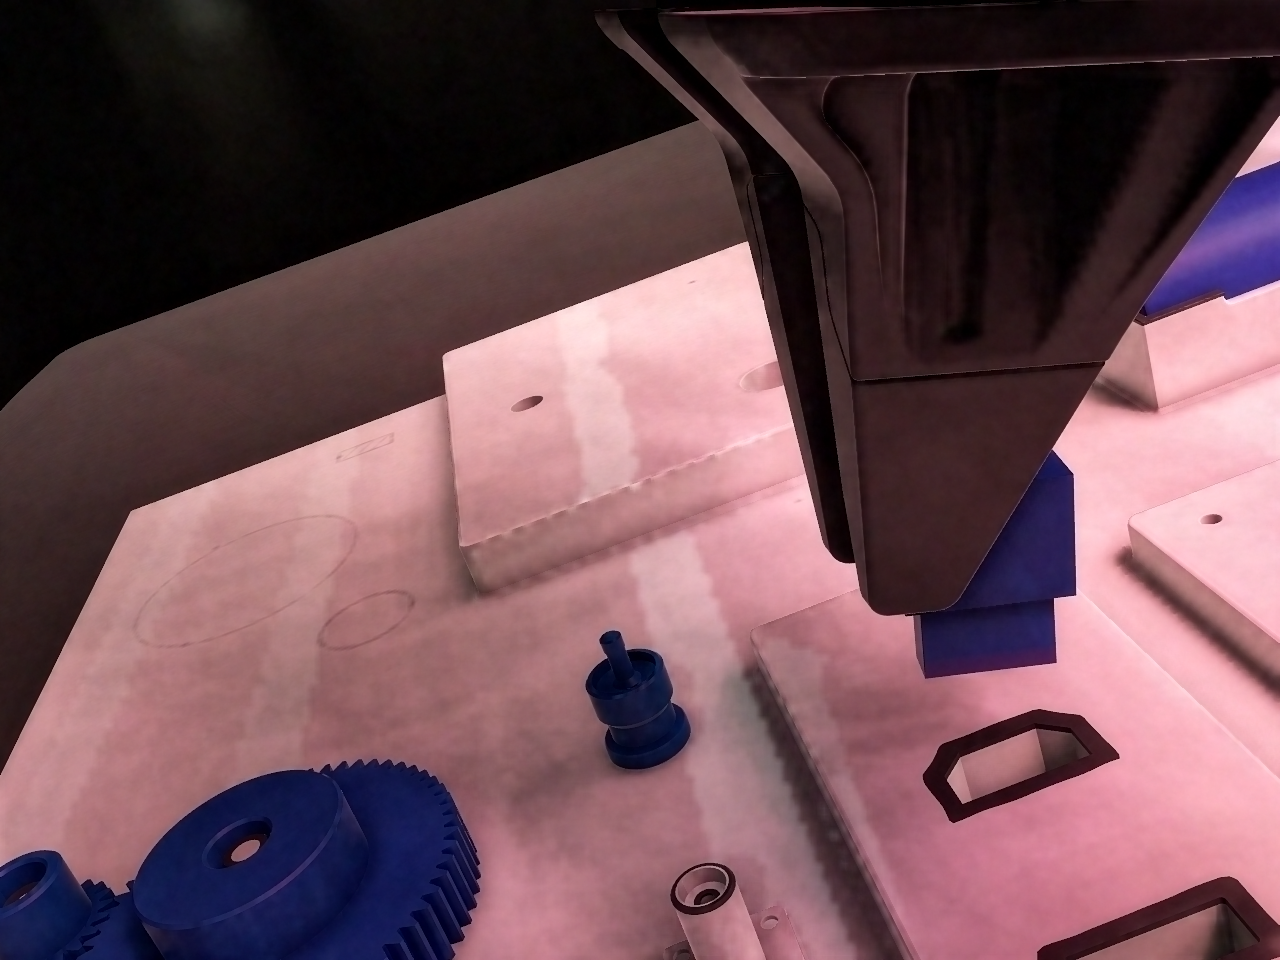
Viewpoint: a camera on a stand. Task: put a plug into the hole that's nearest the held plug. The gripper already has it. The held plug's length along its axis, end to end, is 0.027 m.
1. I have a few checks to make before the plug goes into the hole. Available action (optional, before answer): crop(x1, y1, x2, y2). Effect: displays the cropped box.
crop(830, 480, 1180, 830)
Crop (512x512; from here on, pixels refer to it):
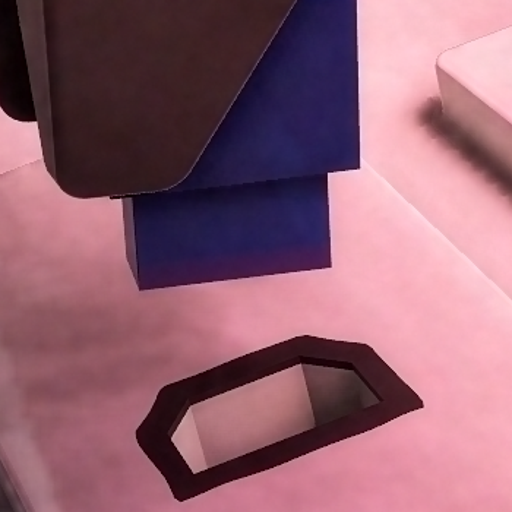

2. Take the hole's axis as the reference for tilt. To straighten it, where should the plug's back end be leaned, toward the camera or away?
It should be leaned toward the camera.

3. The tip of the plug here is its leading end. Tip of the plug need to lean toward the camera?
No

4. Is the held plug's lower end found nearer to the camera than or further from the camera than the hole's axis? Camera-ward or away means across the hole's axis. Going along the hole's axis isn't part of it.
Further

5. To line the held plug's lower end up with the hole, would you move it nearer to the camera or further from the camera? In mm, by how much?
1.6 mm nearer

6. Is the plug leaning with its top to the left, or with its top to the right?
Top to the right

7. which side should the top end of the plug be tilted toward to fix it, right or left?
left
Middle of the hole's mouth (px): (265, 406)
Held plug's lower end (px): (224, 257)
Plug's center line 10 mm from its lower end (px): (219, 157)
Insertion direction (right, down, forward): [0.31, 0.86, 0.40]
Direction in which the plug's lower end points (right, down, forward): [0.14, 0.93, 0.35]
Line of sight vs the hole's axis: 51°
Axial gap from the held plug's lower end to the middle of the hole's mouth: 16.0 mm
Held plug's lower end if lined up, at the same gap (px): (230, 266)
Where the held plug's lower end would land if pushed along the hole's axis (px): (259, 396)
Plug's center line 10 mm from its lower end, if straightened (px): (200, 165)
